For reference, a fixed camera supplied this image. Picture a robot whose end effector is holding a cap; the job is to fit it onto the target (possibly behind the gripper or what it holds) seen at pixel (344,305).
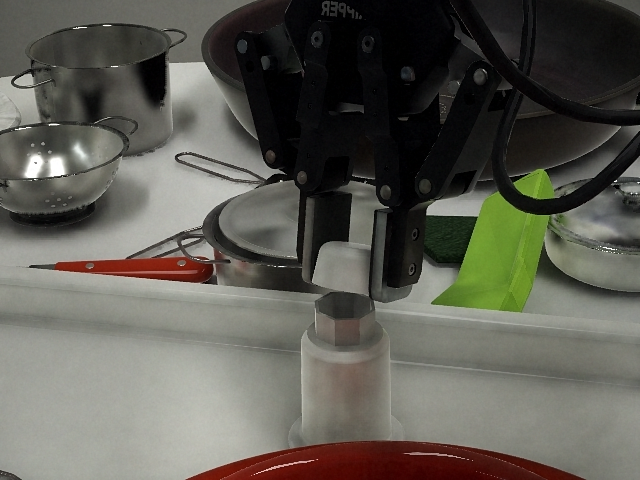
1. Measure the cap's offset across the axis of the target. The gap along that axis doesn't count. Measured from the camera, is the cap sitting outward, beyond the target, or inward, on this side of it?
Inward
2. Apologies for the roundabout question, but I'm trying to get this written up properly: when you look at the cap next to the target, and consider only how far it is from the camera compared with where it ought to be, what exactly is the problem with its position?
It's too close to the camera
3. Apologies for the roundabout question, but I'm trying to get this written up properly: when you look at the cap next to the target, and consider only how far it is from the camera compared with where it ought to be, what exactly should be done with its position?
Move it farther from the camera
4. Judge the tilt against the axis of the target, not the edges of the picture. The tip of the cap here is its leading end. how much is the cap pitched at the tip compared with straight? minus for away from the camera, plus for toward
+20°
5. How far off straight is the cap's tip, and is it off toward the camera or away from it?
20°, toward the camera
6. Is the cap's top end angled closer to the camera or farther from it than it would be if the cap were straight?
It's angled farther from the camera.
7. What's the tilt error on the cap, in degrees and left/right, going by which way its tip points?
9° left
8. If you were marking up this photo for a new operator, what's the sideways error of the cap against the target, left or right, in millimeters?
Right, 2 mm
